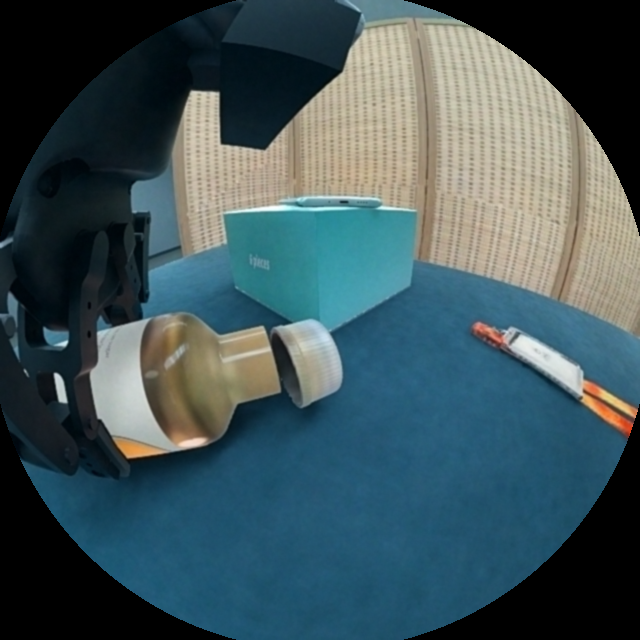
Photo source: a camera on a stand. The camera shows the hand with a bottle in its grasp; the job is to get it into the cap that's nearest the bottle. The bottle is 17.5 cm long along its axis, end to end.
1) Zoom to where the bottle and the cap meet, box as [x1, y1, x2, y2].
[0, 260, 380, 640]
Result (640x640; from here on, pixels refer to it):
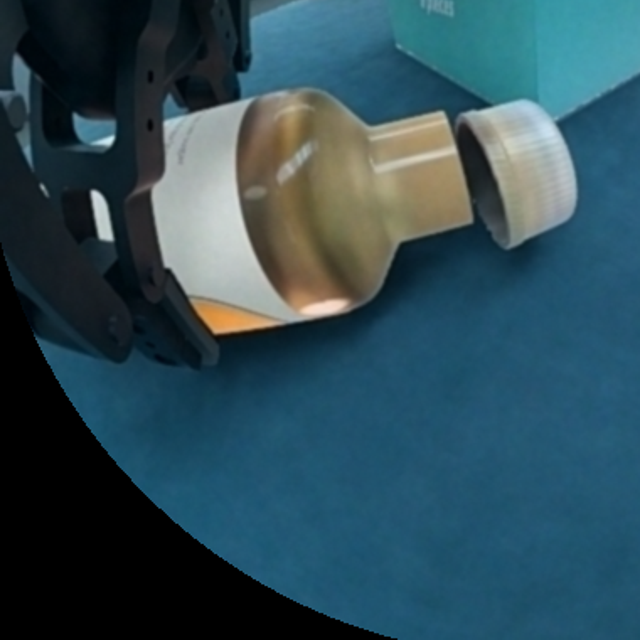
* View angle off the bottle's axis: 86°
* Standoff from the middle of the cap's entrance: 0.005 m
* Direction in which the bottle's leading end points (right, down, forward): [0.92, -0.22, 0.32]
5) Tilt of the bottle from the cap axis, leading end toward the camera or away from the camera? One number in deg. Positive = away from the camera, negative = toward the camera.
-5
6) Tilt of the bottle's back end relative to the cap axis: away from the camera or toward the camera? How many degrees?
5° away
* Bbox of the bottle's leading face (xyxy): [442, 110, 473, 222]
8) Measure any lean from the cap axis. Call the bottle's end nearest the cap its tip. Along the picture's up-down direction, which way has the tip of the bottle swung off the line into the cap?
Downward
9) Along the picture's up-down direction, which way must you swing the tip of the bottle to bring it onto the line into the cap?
Upward
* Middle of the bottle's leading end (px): (456, 167)
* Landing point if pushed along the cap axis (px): (470, 162)
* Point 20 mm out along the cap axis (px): (414, 204)
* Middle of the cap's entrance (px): (479, 182)
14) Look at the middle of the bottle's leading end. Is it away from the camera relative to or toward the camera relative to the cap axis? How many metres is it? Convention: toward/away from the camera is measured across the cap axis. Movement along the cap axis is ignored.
Unclear from this view: probably between 0.001 m away and 0.011 m away. I'd look again from closer, or from another side.
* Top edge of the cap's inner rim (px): (459, 122)
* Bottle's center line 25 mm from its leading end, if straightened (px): (375, 192)
